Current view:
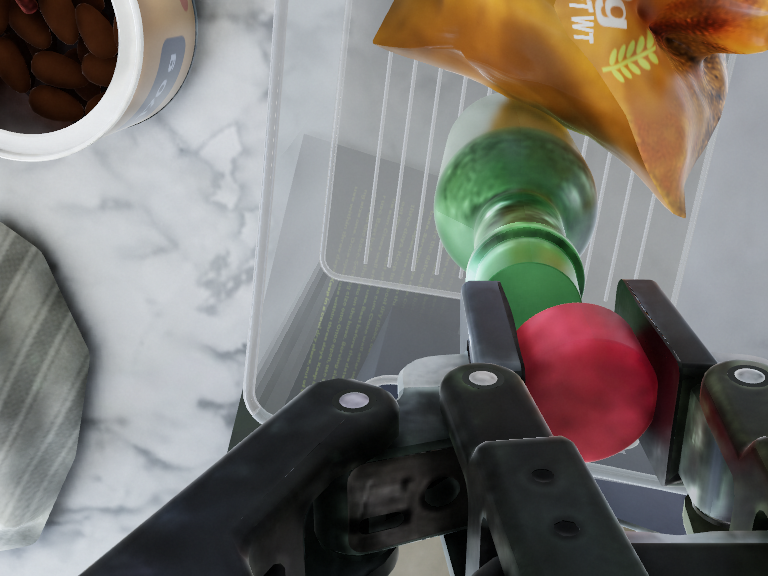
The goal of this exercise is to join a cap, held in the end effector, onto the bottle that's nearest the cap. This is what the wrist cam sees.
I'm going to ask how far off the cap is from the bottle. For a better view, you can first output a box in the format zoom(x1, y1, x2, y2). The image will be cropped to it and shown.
zoom(460, 190, 730, 460)
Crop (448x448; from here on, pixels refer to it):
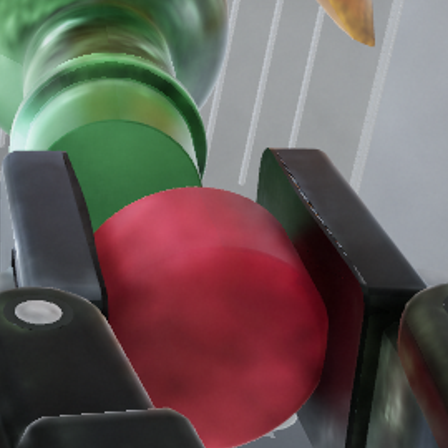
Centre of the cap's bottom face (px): (182, 286)
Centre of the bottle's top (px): (114, 203)
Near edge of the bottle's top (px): (99, 120)
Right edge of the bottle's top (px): (203, 188)
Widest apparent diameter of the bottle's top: 178 px
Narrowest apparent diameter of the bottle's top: 164 px
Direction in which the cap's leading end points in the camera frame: [-0.02, -0.44, 0.90]
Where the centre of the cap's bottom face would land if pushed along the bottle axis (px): (164, 209)
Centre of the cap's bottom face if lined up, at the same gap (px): (125, 279)

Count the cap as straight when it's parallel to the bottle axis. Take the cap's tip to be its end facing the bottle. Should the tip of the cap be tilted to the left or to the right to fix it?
The tip should be tilted to the right.

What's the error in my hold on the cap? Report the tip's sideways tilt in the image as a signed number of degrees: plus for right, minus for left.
-5°

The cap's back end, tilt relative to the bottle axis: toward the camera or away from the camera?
Away

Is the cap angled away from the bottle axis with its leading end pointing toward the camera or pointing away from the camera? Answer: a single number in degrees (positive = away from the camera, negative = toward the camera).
-9
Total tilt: 10°
